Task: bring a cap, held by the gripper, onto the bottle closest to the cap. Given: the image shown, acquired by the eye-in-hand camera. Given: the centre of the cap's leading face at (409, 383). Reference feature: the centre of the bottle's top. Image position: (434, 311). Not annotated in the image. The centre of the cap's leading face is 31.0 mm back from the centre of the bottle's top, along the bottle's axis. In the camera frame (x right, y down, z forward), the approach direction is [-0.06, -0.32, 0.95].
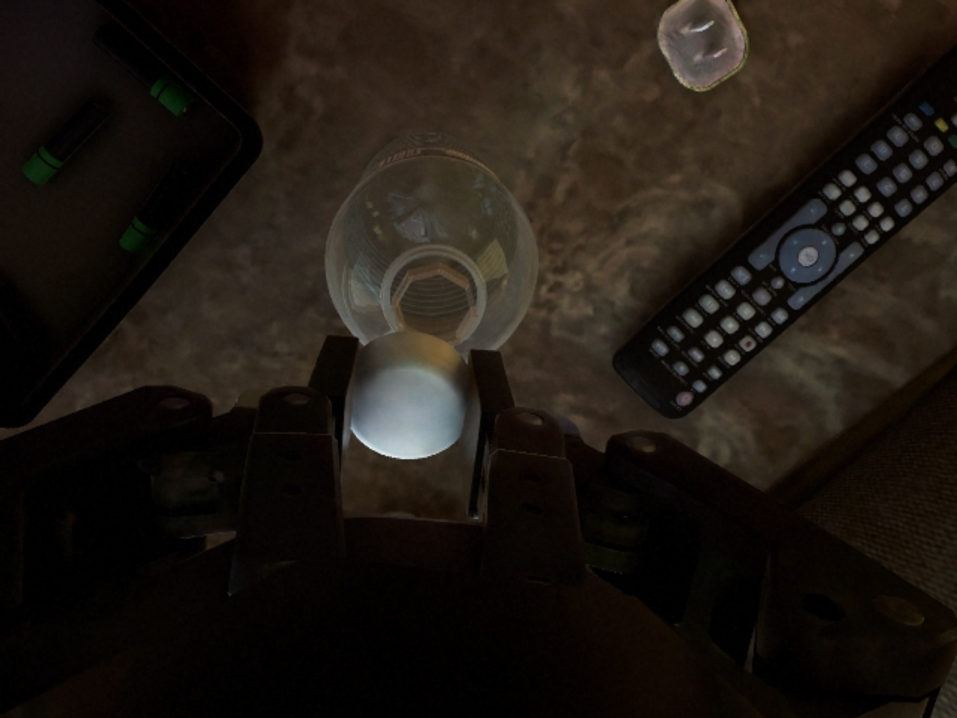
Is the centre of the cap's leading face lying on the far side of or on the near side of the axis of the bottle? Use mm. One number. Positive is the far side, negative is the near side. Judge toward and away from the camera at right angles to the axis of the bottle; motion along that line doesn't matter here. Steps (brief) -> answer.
Leading end at (409, 383), bottle at (434, 311)
Gap along the axis ≈ 31.0 mm
Pushed straight on, it lands at (411, 340)
Its miss has a component of 29.7 px to the far side
Scale that way ≈ 3.85 px/mm
Offset = 29.7 / 3.85 = 7.7 mm
Final answer: 7.7

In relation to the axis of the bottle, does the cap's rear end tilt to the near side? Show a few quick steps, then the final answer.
If it were straight, the cap would be seen about 20° from end-on
It's seen about 35° from end-on
Its rear end leans 35 - 20 = 15° to the far side, so its leading end points to the near side
Final answer: no

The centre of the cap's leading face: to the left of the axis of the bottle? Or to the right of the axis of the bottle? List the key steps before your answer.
Leading end at (409, 383), bottle at (434, 311)
Gap along the axis ≈ 31.0 mm
Pushed straight on, it lands at (411, 340)
Its miss has a component of 23.6 px left
Scale that way ≈ 4.02 px/mm
Offset = 23.6 / 4.02 = 5.9 mm
Final answer: left

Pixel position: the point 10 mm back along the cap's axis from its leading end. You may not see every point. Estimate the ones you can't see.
(407, 411)

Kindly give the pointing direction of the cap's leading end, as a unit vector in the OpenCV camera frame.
[-0.03, -0.54, 0.84]

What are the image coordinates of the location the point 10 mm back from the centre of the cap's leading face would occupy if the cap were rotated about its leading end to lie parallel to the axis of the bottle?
(408, 400)

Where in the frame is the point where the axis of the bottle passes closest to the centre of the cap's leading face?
(436, 349)
